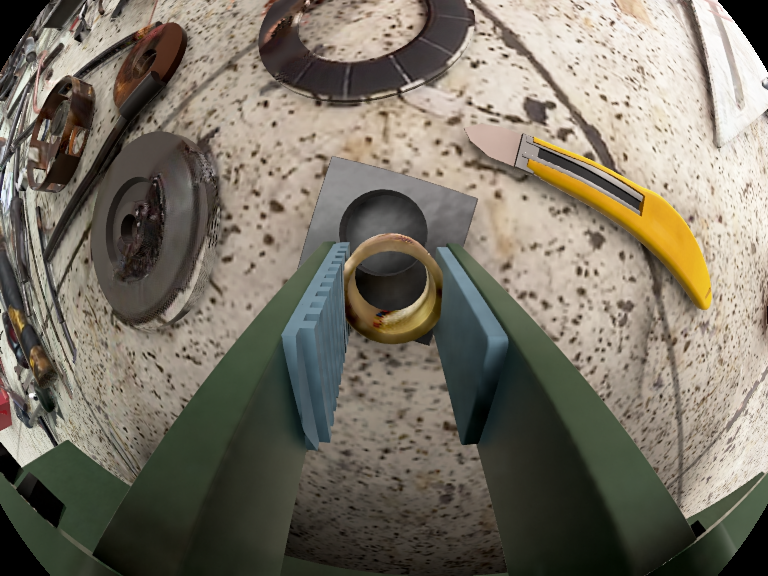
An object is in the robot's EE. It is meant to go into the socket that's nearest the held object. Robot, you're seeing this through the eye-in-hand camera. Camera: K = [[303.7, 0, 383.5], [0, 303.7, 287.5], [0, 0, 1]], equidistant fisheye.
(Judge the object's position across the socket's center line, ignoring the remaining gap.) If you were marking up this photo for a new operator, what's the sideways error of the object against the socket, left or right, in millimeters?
Right, 3.0 mm
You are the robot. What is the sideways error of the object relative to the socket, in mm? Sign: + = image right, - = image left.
+3.0 mm
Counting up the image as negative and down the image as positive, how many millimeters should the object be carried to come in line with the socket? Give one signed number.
-13.3 mm
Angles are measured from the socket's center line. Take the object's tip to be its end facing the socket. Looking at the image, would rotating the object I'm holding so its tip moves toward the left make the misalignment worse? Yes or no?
Yes
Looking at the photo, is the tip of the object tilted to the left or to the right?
To the left.
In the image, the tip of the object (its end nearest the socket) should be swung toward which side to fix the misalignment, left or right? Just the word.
right
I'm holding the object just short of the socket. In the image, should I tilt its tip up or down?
Down
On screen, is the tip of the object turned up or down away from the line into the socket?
up
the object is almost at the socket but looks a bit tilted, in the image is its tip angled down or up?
its tip is angled up.
